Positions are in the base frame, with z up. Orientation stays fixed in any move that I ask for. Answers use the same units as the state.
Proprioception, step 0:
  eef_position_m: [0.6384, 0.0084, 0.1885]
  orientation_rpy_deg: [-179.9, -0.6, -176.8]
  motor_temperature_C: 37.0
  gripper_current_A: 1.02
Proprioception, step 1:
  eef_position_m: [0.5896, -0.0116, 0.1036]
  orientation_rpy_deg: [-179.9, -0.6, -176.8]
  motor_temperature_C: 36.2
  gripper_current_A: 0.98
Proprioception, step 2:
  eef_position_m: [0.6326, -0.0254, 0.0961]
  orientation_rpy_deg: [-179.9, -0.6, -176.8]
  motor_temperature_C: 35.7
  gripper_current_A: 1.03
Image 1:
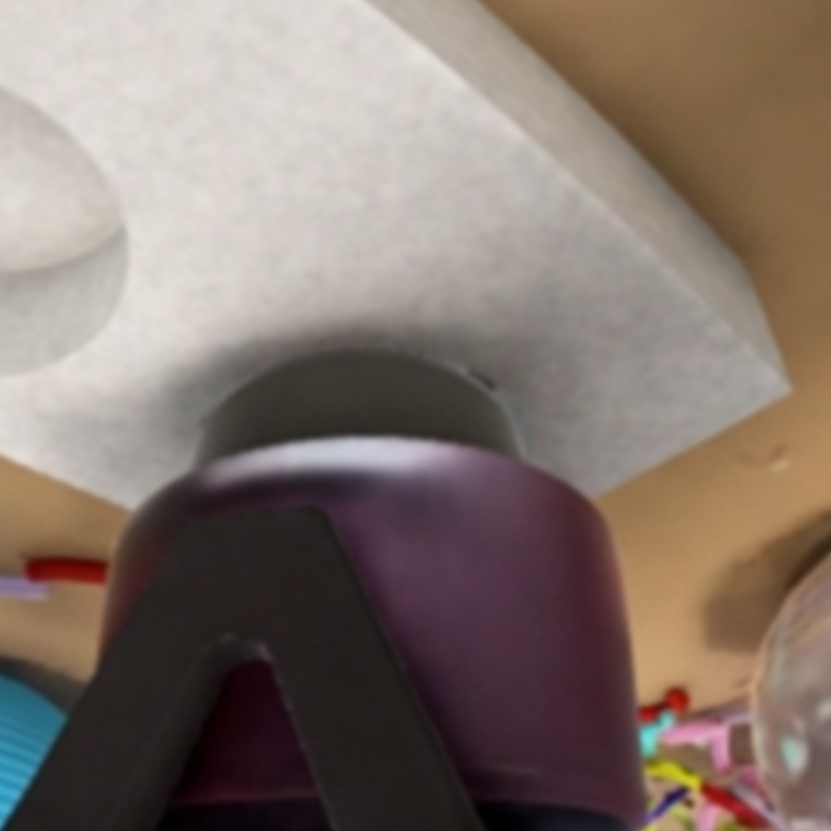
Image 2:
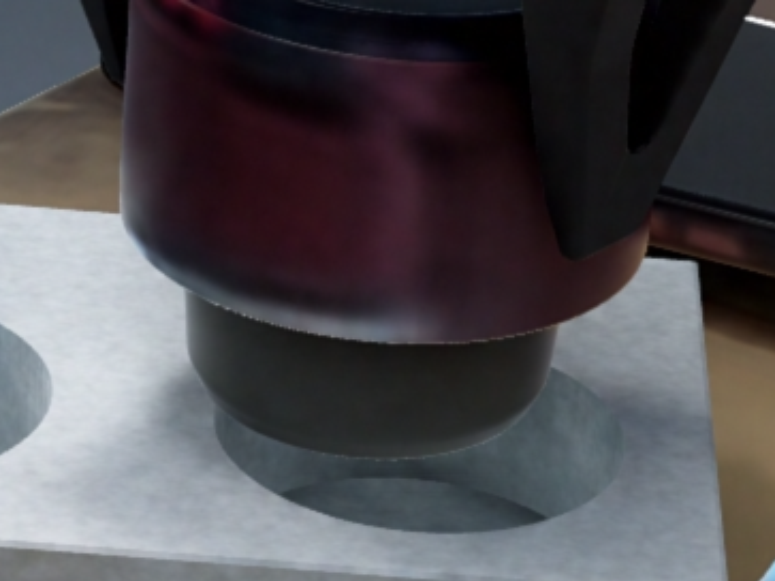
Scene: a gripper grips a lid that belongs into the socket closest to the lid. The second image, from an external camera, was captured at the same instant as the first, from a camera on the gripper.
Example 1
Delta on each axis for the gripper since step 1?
[0.0430, -0.0138, -0.0075]
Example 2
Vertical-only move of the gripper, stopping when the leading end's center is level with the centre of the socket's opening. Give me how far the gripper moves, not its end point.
[0.0000, 0.0000, -0.0031]
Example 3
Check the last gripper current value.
1.03 A
